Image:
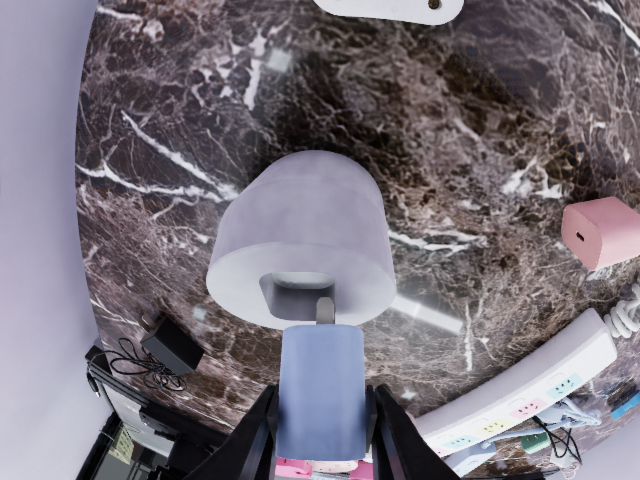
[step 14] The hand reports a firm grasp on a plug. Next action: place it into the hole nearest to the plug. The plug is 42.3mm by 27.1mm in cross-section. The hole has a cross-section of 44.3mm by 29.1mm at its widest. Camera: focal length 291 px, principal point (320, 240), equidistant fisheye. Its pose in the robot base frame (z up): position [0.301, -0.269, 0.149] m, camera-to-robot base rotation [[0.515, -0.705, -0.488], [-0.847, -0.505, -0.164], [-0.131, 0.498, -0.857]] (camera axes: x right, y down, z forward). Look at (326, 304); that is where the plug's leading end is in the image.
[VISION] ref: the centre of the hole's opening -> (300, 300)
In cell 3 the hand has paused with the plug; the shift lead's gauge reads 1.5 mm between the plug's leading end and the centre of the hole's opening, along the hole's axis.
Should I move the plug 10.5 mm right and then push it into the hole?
Not yet. That move goes the wrong way. Twist the plug 5° clockwise, as seen from its back end. Move the plug 10.5 mm left. Then slide it straight in.

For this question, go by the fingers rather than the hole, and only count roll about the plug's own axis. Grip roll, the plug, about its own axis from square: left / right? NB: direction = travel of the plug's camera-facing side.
left

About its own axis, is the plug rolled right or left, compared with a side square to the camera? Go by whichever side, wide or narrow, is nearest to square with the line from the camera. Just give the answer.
left

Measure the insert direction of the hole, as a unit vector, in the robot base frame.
[0.26, 0.29, -0.92]

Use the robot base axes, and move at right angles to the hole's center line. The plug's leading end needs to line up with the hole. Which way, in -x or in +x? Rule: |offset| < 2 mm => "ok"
-x

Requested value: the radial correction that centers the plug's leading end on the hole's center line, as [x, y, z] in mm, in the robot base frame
[-5.1, 9.0, 1.4]

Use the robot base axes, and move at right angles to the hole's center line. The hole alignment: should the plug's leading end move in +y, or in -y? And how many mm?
+y, 9.0 mm
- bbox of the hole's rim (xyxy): [258, 271, 338, 321]
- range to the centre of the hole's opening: 11.8 cm
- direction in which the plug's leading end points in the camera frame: [0.02, -0.80, 0.59]
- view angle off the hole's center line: 64°
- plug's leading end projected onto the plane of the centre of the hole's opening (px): (326, 301)
